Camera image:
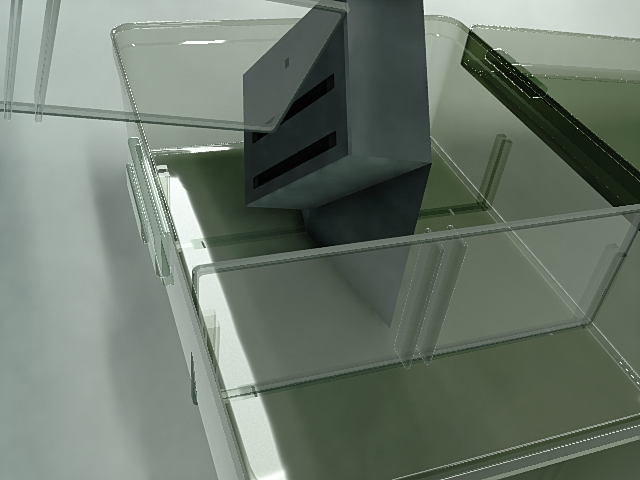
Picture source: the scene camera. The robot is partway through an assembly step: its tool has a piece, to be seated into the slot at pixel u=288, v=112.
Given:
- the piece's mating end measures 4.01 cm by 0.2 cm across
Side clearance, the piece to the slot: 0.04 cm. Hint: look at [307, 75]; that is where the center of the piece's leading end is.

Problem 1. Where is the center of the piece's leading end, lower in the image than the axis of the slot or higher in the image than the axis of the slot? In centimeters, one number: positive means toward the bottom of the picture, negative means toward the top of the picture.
-0.88
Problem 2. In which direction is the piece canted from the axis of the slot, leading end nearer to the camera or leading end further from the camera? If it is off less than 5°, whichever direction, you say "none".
none
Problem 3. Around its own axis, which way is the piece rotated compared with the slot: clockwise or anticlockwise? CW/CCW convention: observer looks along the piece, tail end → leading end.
Anticlockwise
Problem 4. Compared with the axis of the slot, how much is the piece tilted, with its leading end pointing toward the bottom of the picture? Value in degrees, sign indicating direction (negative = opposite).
-1
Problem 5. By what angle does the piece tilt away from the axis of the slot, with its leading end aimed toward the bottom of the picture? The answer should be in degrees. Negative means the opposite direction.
-1
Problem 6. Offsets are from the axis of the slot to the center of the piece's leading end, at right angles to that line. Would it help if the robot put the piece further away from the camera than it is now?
Yes
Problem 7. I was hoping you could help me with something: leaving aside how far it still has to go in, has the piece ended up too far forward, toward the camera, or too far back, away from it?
forward
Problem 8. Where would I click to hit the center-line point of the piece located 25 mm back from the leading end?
[192, 60]
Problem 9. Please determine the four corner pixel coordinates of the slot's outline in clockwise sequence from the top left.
[256, 129], [326, 79], [327, 91], [257, 140]
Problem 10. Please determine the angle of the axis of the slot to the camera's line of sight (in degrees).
67
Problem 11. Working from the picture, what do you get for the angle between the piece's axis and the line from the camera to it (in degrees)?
65
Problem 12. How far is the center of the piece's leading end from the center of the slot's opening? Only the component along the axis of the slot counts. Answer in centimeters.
0.50 cm
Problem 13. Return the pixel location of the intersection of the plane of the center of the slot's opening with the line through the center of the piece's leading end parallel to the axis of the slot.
[328, 78]
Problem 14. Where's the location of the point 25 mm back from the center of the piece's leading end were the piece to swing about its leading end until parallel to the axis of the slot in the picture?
[192, 57]
